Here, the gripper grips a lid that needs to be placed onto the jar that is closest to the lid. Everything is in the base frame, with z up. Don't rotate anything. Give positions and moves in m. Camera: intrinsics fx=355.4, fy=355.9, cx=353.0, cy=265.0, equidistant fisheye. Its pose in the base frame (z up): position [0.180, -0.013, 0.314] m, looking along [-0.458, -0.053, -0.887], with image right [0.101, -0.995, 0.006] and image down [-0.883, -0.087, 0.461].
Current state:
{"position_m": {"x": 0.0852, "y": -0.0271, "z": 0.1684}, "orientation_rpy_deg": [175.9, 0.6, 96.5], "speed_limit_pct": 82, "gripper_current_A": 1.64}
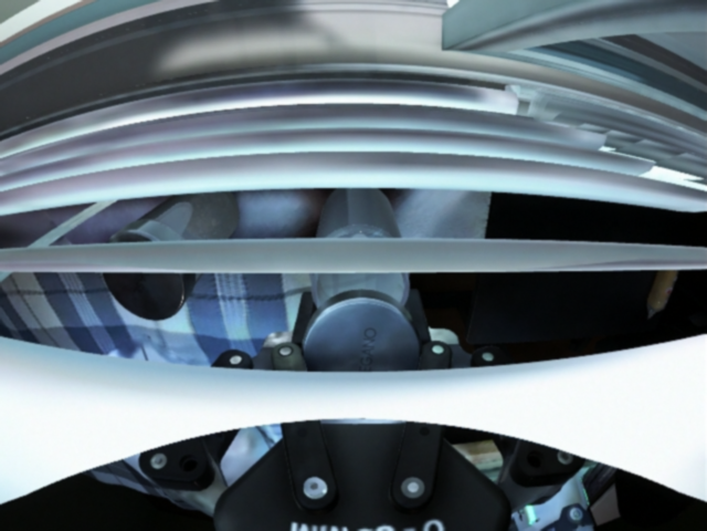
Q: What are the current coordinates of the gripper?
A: {"x": 0.0852, "y": -0.0271, "z": 0.1684}

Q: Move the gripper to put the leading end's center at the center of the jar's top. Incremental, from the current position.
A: {"x": 0.0193, "y": 0.0024, "z": -0.0080}
